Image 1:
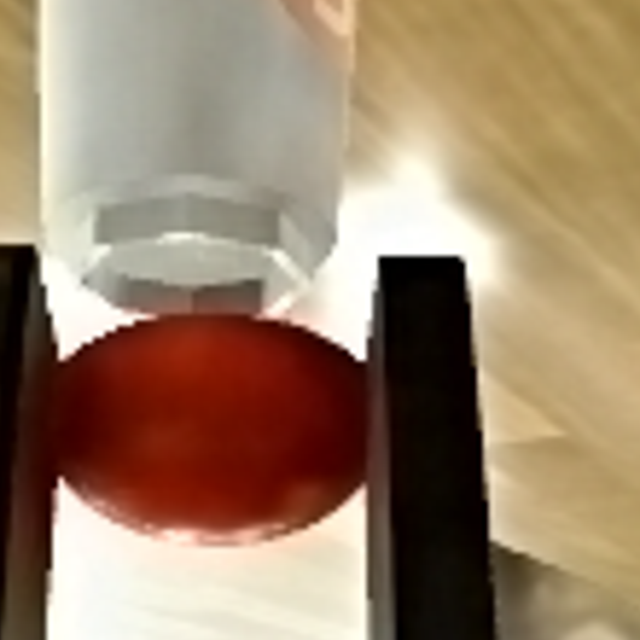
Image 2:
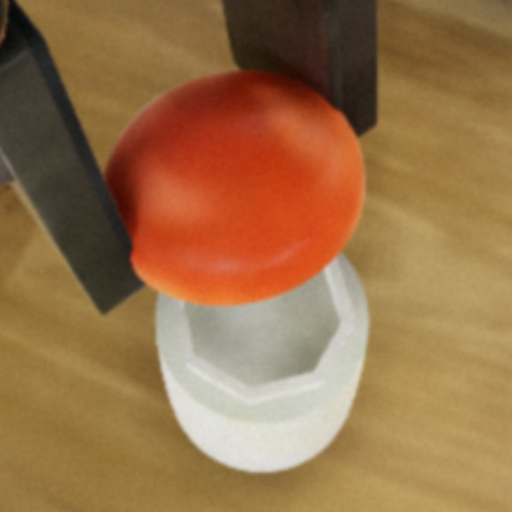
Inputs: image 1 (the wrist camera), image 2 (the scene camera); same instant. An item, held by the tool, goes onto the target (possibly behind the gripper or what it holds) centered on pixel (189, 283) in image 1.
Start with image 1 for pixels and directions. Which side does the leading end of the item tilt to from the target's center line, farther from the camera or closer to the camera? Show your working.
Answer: If it were straight, the item would be seen about 73° from end-on
It's seen about 58° from end-on
Its tail end leans 73 - 58 = 15° closer to the camera, so its leading end points farther from the camera
=> Farther

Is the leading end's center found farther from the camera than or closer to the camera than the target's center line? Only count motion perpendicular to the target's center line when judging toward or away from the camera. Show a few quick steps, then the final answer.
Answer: Image 1: leading end at (213, 406), target at (189, 283)
Image 2: leading end at (234, 192), target at (262, 306)
Let g be the gap along the axis, d the offset away from image 1's camera, and s the offset to the right in image 1
s ≈ 2.5 mm
In image 1 it looks 10.6 mm out along the axis: 0.93 g + 0.38 d = 10.6
In image 2 it looks 12.7 mm out along the axis: 0.29 g - 0.76 d + 0.58 s = 12.7
Solving: g = 15.1 mm, d = -9.0 mm
=> Closer
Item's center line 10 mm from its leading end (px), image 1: (211, 508)
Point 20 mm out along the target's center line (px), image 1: (183, 485)
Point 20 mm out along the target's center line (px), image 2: (263, 250)
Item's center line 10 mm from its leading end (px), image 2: (219, 134)
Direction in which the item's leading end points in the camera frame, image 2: [0.02, 0.58, 0.81]
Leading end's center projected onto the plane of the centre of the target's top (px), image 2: (237, 242)
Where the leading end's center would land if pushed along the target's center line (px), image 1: (217, 246)

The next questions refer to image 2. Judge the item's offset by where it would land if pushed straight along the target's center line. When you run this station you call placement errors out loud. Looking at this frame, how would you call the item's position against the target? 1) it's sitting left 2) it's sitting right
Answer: 1

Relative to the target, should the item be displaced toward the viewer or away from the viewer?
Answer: Toward the viewer

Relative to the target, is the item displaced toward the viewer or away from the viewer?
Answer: Away from the viewer
